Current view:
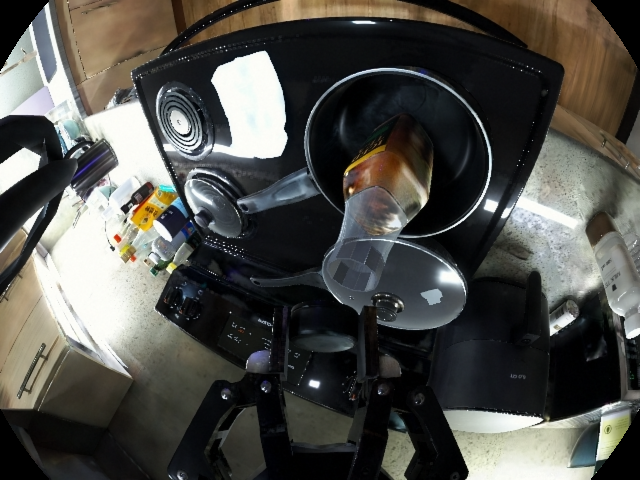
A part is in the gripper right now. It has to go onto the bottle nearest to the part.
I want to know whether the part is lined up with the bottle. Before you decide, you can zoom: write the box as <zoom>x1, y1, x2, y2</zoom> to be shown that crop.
<zoom>240, 210, 390, 360</zoom>
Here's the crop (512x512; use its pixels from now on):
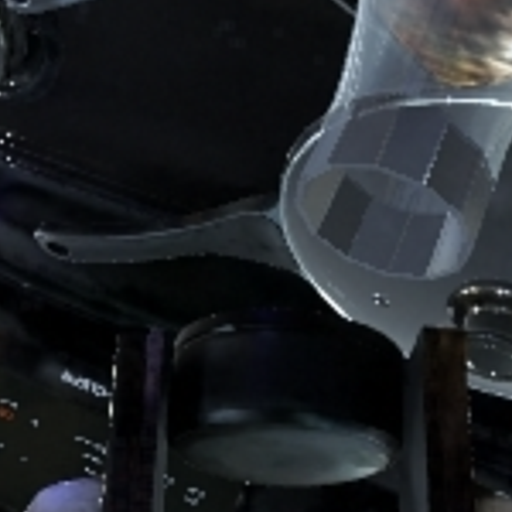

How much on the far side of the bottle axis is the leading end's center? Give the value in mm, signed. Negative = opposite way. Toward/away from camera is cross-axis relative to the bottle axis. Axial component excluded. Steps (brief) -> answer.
Leading end at (290, 353), bottle at (381, 225)
Gap along the axis ≈ 27.3 mm
Pushed straight on, it lands at (346, 230)
Its miss has a component of 19.1 px to the far side
Scale that way ≈ 2.83 px/mm
Offset = 19.1 / 2.83 = 6.7 mm
Answer: 6.7

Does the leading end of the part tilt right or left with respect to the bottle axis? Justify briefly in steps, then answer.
Leading end at (290, 353)
10 mm back along its center line: (287, 406)
If it were straight, that would be at (267, 402)
The difference has a component of 20.2 px right
At about 5.95 px/mm, that's 20.2 / 5.95 = 3.4 mm
Its back end leans asin(3.4 / 10) = 20° that way, so its leading end points left
Answer: left

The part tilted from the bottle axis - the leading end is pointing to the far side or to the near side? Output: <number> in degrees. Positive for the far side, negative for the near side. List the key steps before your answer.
If it were straight, the part would be seen about 68° from end-on
It's seen about 65° from end-on
Its back end leans 68 - 65 = 3° to the near side, so its leading end points to the far side
Answer: 3
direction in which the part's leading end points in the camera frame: [0.05, -0.75, 0.66]
